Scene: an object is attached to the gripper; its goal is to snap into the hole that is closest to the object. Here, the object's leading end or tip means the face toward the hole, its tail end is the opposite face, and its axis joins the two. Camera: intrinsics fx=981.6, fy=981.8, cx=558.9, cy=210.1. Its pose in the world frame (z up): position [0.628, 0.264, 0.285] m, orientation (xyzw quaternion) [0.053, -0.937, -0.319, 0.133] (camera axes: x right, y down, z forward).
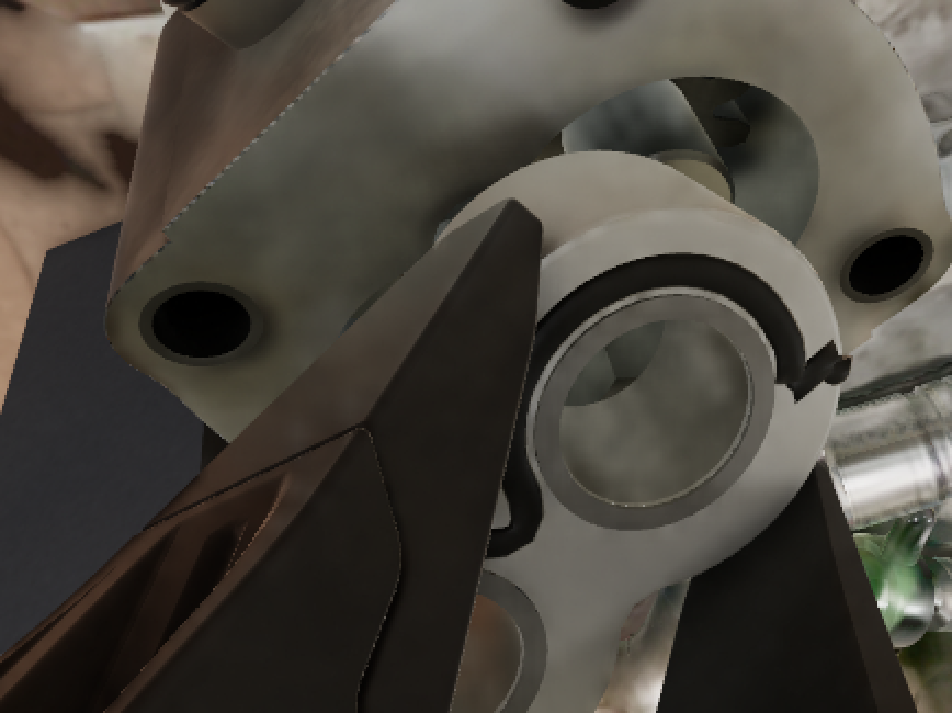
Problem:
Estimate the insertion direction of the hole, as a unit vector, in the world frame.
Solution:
[0.00, 0.00, -1.00]
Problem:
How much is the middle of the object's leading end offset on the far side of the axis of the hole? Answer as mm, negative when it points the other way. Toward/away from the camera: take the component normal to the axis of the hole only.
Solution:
-3
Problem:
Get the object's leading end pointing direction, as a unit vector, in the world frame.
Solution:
[0.04, 0.35, -0.93]
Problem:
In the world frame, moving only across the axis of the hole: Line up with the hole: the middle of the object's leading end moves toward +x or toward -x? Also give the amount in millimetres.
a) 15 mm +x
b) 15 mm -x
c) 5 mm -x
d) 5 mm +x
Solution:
b
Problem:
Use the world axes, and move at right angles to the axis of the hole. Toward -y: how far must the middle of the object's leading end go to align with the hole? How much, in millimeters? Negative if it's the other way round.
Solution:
2
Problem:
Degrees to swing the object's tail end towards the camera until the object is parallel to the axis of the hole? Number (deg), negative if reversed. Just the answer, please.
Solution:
-19
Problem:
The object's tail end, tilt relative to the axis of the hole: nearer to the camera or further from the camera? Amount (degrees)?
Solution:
19° nearer
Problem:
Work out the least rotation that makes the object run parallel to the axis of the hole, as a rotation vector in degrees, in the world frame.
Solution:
[-21, 3, 0]
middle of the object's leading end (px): (484, 430)
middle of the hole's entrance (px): (571, 293)
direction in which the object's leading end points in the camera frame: [-0.31, -0.29, 0.90]
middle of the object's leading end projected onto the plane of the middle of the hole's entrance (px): (459, 305)
